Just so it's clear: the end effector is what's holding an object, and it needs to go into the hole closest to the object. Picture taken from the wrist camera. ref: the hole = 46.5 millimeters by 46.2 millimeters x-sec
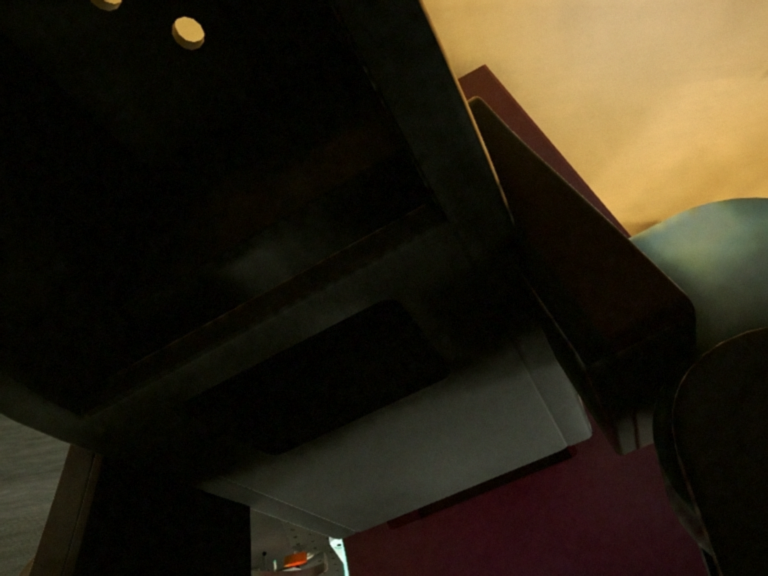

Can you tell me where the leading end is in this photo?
(421, 375)

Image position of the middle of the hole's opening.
(444, 400)

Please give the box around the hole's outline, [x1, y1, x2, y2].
[343, 290, 579, 531]

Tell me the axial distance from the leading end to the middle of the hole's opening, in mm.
31 mm

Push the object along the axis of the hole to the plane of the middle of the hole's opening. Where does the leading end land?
(459, 417)

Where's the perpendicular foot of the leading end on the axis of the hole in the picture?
(403, 355)

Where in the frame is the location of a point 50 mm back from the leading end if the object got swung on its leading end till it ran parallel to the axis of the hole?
(280, 219)

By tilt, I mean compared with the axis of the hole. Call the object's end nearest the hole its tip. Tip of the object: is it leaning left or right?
Right.

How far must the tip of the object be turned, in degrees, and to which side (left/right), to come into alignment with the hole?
5 degrees, left

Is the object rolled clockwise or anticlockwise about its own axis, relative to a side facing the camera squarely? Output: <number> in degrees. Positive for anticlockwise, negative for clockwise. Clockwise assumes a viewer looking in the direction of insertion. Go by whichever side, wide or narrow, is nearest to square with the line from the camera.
-21

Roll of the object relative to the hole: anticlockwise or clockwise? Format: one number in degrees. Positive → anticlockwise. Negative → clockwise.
-1

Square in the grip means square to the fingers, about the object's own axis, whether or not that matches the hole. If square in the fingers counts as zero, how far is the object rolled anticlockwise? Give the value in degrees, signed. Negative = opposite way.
-1

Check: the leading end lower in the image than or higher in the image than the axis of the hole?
Lower

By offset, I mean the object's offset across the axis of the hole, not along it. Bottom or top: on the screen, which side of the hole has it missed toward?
bottom

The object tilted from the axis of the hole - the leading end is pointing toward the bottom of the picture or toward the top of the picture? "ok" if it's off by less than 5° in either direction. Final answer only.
Down

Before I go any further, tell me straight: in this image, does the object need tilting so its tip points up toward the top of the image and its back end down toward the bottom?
Yes

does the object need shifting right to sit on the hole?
no

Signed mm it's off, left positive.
-4 mm
